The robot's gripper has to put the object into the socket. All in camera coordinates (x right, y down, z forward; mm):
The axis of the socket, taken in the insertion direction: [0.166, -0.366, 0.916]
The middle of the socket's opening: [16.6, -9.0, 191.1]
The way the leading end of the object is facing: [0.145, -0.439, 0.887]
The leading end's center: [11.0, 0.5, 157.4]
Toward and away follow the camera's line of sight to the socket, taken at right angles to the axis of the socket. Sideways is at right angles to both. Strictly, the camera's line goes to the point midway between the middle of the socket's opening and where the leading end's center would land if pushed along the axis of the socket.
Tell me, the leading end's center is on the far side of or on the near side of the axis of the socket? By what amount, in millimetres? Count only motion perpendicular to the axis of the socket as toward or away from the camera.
3.7 mm to the near side
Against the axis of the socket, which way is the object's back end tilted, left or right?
Right
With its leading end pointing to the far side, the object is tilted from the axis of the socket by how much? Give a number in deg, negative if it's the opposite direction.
-4
